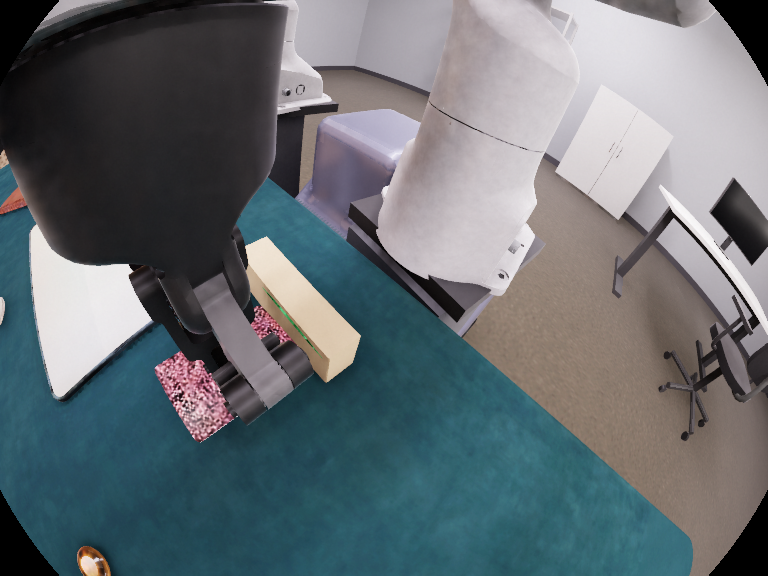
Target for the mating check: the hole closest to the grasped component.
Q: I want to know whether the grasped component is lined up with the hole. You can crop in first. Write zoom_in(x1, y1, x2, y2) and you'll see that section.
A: zoom_in(90, 210, 360, 480)
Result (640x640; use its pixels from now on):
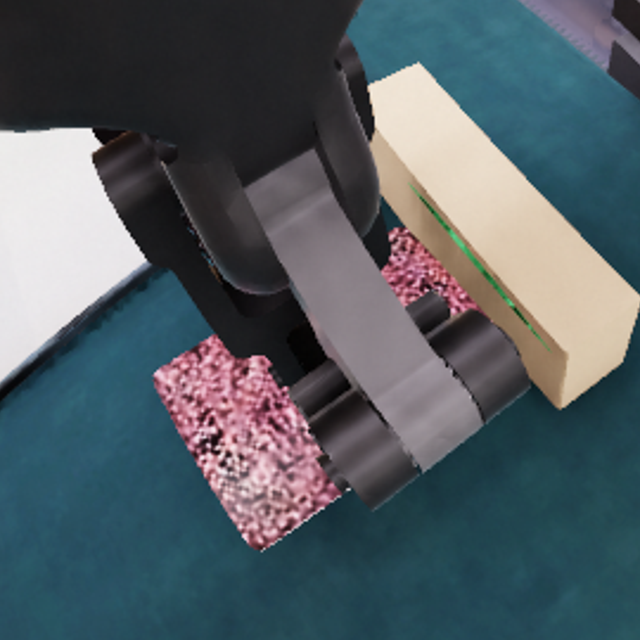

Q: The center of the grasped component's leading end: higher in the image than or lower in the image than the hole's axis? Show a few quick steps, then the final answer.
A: Leading end at (459, 287), hole at (472, 258)
Gap along the axis ≈ 7.7 mm
Pushed straight in, it lands at (481, 273)
Its miss has a component of 17.7 px down in the image
Scale that way ≈ 3.53 px/mm
Offset = 17.7 / 3.53 = 5.0 mm
=> lower

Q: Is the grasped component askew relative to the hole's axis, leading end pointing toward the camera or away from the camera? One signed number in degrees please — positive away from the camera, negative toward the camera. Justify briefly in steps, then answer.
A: If it were straight, the grasped component would be seen about 75° from end-on
It's seen about 70° from end-on
Its tail end leans 75 - 70 = 5° toward the camera, so its leading end points away from the camera
=> 5
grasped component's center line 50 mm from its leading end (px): (311, 382)
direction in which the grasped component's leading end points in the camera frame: [0.62, -0.43, 0.65]
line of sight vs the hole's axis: 73°
